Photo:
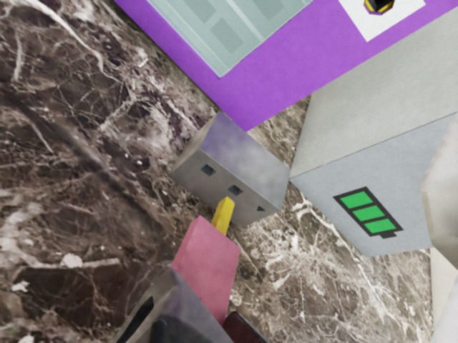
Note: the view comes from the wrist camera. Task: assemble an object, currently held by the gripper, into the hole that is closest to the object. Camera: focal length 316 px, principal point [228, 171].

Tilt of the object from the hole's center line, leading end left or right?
left
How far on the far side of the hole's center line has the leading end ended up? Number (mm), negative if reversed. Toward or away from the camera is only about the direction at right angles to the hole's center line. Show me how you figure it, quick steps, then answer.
Leading end at [227, 200], hole at [235, 190]
Gap along the axis ≈ 12.9 mm
Pushed straight in, it lands at [234, 184]
Its miss has a component of 5.1 px towards the camera
Scale that way ≈ 0.96 px/mm
Offset = 5.1 / 0.96 = 5.3 mm
So: -5.3
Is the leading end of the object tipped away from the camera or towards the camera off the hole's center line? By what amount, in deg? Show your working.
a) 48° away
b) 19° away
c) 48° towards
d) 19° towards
If it were straight, the object would be seen about 56° from end-on
It's seen about 37° from end-on
Its rear end leans 56 - 37 = 19° towards the camera, so its leading end points away from the camera
So: b
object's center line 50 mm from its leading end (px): [206, 263]
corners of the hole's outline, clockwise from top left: [226, 189], [234, 184], [243, 191], [236, 196]
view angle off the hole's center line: 53°
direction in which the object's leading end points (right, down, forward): [0.19, -0.50, 0.85]
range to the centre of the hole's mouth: 20.0 cm
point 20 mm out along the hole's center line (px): [225, 215]
